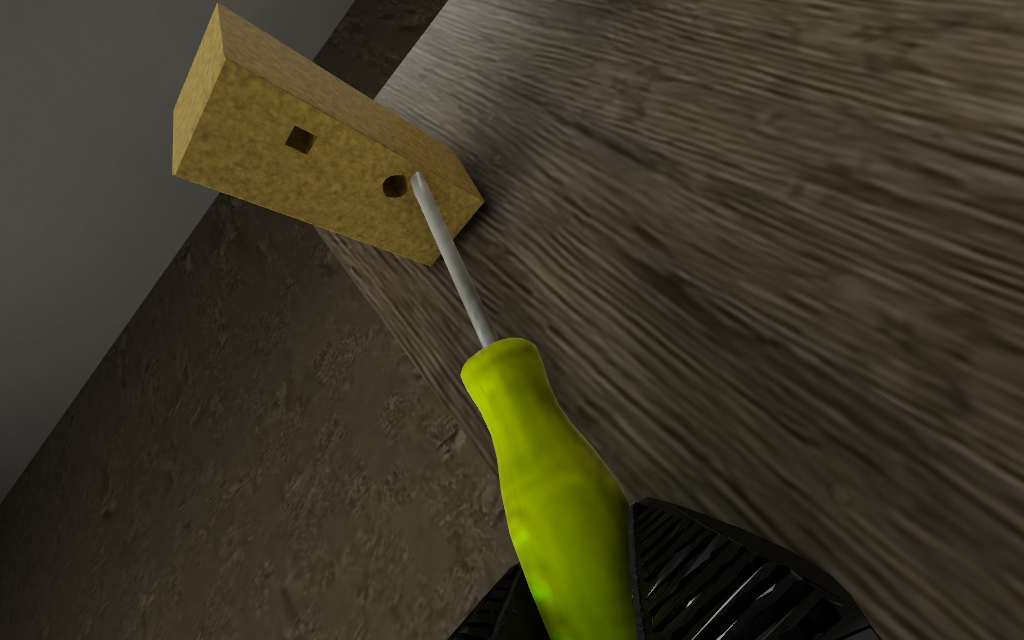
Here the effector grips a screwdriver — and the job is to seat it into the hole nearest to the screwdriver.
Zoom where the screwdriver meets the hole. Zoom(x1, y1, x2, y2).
zoom(340, 140, 480, 280)
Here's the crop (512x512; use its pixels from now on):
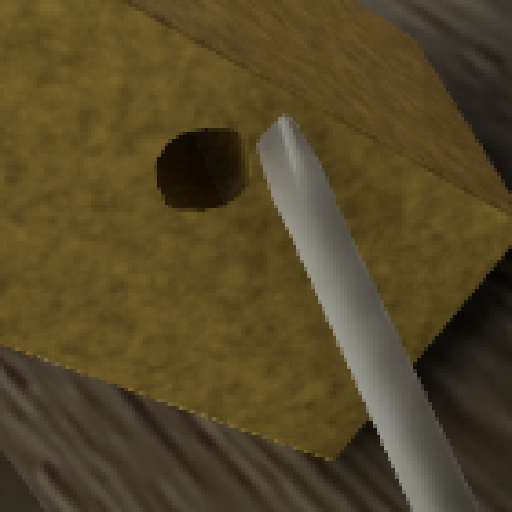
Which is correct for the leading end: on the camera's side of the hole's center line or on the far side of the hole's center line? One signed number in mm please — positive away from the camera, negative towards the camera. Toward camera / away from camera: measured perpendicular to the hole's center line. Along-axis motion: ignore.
-4
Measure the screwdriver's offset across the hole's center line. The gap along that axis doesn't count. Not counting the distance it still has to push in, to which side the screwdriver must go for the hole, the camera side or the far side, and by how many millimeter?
To the far side, 4 mm.
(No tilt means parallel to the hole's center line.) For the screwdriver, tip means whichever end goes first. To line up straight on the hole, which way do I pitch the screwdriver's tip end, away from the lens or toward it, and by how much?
Away from the lens, 6°
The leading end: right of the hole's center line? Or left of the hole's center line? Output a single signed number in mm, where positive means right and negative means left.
8
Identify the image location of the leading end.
(273, 130)
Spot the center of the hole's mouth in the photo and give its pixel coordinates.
(204, 170)
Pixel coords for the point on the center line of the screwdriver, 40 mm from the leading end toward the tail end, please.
(414, 441)
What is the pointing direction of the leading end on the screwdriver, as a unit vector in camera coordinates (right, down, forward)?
[-0.40, -0.80, 0.45]
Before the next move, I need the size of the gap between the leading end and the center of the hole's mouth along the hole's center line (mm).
4 mm
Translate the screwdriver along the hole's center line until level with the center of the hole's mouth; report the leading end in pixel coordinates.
(261, 107)
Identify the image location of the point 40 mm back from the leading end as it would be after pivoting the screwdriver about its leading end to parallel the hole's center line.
(411, 405)
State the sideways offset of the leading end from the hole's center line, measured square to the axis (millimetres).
9 mm
